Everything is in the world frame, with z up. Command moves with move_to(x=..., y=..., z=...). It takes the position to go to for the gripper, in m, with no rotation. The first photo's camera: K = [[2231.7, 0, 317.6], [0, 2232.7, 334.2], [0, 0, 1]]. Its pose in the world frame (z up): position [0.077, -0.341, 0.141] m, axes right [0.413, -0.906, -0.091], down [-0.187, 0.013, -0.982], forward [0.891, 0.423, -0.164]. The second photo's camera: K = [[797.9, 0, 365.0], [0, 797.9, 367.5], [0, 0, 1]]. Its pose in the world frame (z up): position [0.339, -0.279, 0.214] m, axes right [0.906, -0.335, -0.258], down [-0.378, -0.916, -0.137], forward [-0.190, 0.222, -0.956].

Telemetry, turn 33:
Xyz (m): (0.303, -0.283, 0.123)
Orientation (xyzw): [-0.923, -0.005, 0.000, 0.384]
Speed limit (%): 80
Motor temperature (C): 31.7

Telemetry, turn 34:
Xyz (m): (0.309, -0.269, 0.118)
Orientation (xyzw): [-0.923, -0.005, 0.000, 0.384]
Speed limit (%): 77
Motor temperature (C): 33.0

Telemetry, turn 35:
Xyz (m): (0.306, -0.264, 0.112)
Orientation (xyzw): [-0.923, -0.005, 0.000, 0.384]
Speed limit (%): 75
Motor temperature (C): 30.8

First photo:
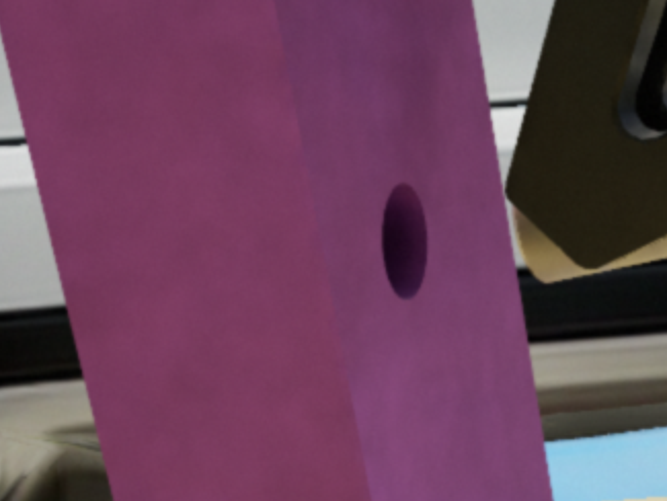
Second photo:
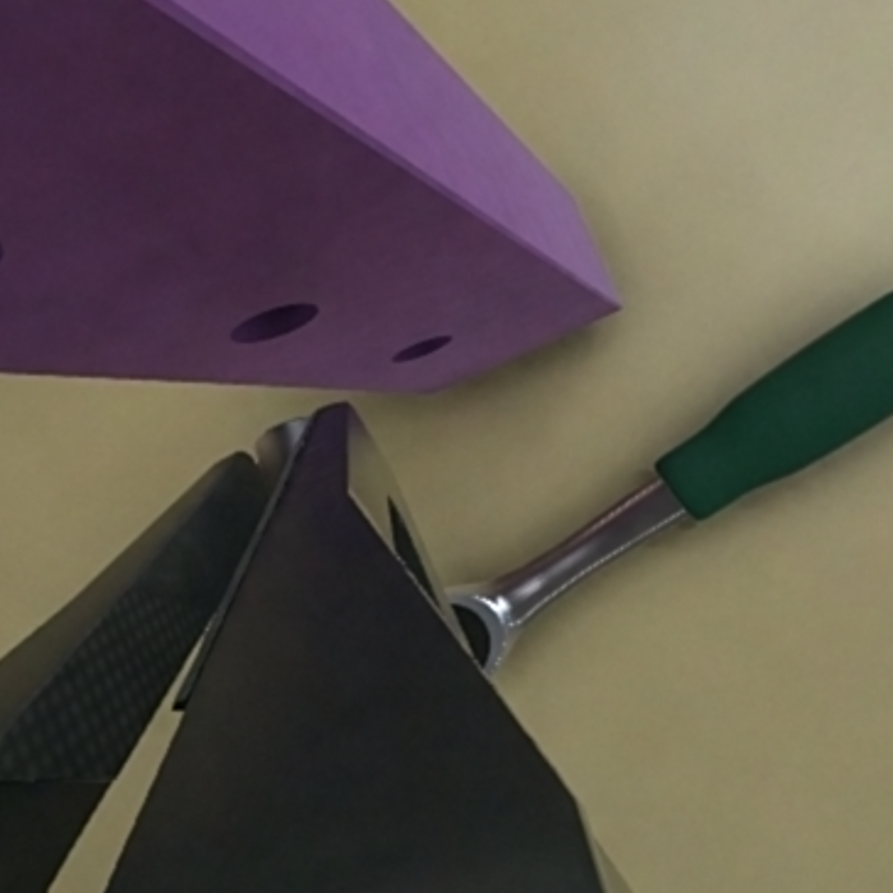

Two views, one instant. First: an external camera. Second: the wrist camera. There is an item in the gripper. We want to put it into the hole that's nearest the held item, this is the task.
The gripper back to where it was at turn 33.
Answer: move_to(x=0.303, y=-0.283, z=0.123)

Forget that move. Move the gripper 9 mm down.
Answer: move_to(x=0.306, y=-0.264, z=0.103)

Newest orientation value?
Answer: [-0.923, -0.005, 0.000, 0.384]
